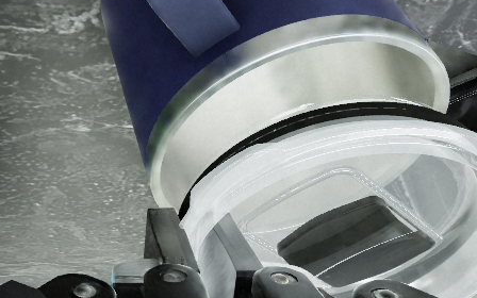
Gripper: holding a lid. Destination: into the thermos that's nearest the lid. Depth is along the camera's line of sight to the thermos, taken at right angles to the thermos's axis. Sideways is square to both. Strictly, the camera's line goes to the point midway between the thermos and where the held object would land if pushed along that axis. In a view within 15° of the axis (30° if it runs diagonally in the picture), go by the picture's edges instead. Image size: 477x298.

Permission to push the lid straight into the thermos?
No. Tilt the lid's tail end 3 degrees to the right and 10 degrees further from the camera, pivoting on its leading end. Then slide it straight in.
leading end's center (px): (318, 203)
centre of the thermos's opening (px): (295, 154)
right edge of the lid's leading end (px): (469, 148)
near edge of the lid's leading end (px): (274, 109)
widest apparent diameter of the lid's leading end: 300 px
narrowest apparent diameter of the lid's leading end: 182 px
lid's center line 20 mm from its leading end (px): (340, 259)
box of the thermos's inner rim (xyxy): [160, 42, 440, 234]
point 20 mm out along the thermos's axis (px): (321, 206)
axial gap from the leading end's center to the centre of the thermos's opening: 18.5 mm
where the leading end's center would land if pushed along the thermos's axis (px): (294, 155)
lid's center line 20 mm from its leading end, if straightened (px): (347, 263)
